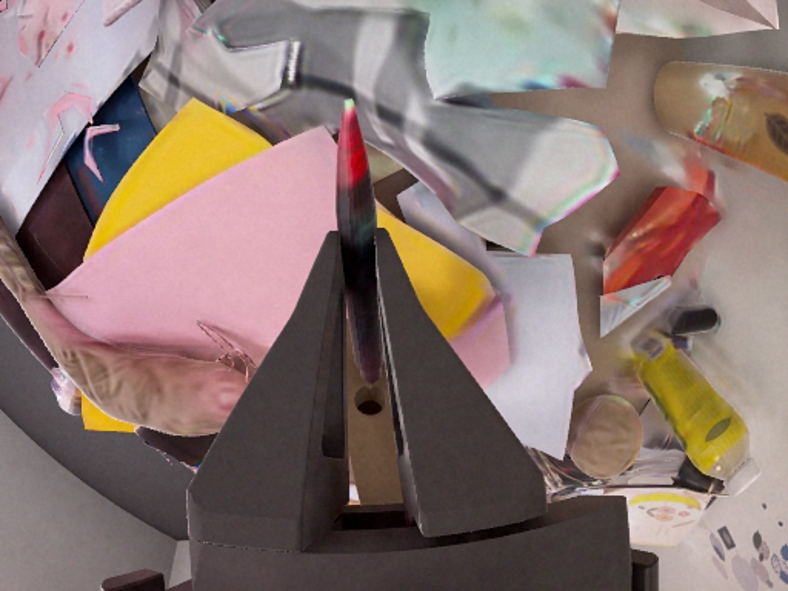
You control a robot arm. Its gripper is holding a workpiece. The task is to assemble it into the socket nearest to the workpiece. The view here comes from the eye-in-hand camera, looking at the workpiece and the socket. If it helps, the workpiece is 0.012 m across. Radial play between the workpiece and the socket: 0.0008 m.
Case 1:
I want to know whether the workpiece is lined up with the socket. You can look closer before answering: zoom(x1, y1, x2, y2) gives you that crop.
zoom(280, 290, 440, 450)
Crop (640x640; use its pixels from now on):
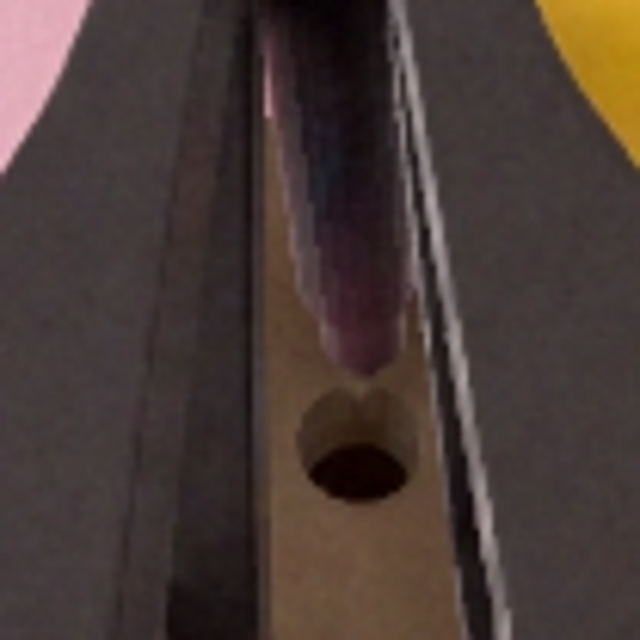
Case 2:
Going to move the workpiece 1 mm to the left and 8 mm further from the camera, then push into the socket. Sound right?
Not yet. That move goes the wrong way. Tilt the workpiece's back end 4.0° to the right and 13.1° nearer to the camera, pivoting on its leading end. Shift the workpiece 1 mm to the left and 8 mm nearer to the camera. Then slide it straight in.
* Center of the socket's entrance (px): (359, 443)
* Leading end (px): (367, 373)
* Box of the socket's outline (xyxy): [296, 383, 422, 503]
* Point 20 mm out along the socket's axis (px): (360, 387)
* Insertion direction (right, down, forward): [-0.06, 0.53, 0.84]
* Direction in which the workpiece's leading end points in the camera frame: [0.01, 0.71, 0.70]
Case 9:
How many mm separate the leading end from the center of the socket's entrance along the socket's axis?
Can't tell exactly from this far: probably 0 to 8 mm. A closer look would settle it.
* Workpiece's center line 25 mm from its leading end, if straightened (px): (369, 290)
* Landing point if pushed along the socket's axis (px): (367, 373)
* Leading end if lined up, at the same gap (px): (359, 442)
